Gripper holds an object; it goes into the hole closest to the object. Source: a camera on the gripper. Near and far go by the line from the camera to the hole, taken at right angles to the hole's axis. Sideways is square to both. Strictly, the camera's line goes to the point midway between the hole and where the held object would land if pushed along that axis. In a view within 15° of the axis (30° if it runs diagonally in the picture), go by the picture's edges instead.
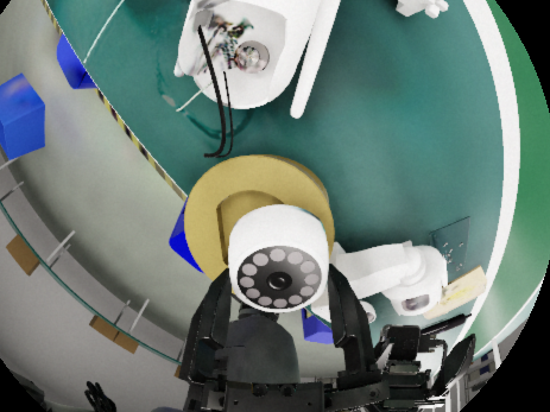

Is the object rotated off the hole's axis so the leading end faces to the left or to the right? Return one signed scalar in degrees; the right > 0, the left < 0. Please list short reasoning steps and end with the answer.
Leading end at (279, 256)
20 mm back along its center line: (279, 272)
If it were straight, that would be at (274, 269)
The difference has a component of 5.6 px to the right
At about 1.51 px/mm, that's 5.6 / 1.51 = 3.7 mm
Its rear end leans asin(3.7 / 20) = 11° that way, so its leading end points to the left
Answer: -11
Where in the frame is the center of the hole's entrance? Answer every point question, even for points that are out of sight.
(252, 237)
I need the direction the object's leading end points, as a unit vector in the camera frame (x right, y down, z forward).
[0.11, -0.25, 0.96]
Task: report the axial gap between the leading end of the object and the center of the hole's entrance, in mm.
27.1 mm
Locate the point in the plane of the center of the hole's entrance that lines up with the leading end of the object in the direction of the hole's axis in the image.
(283, 242)
